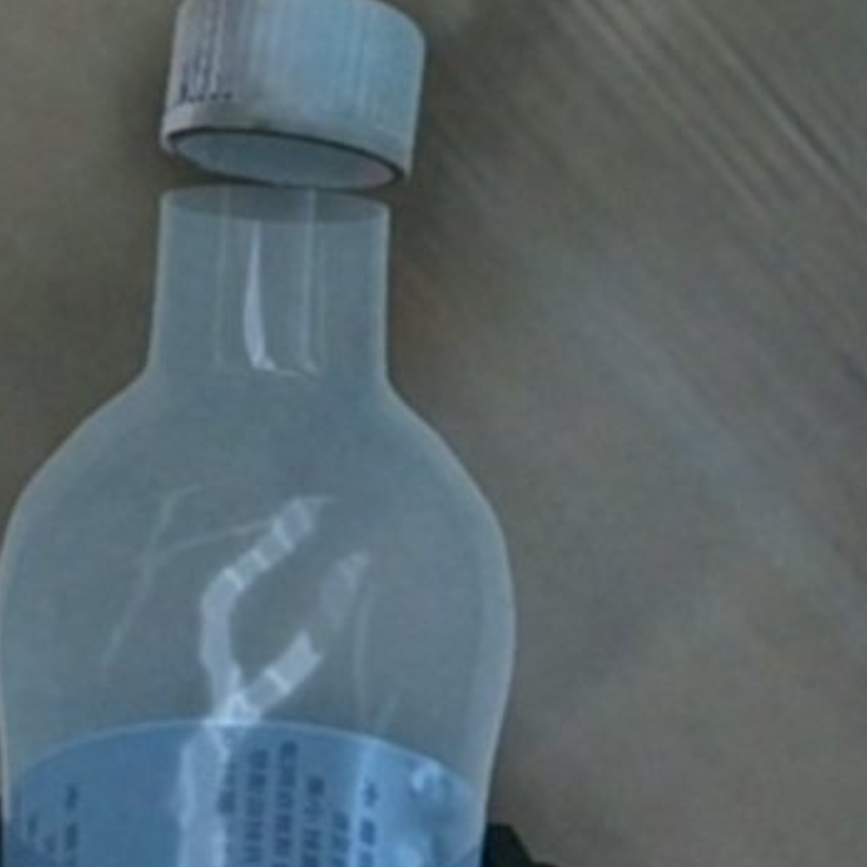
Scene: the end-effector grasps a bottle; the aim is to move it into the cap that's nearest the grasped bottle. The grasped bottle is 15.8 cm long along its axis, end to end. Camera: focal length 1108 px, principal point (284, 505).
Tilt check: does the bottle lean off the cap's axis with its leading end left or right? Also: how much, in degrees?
left, 5°
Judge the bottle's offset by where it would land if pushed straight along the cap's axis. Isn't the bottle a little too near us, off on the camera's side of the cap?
Yes
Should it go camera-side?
No.
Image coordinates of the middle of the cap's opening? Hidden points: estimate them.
(284, 162)
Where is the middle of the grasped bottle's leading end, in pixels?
(275, 205)
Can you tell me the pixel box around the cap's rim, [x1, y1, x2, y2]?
[178, 132, 392, 187]
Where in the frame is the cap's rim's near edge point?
(288, 137)
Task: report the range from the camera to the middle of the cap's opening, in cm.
14.6 cm
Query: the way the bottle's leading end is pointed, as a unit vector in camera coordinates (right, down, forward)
[0.05, -0.99, -0.11]
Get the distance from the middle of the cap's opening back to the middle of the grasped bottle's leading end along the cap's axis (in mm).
8.0 mm
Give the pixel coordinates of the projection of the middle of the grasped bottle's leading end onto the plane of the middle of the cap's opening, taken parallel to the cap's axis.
(284, 133)
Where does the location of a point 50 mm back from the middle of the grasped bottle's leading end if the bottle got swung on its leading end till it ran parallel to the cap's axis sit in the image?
(219, 637)
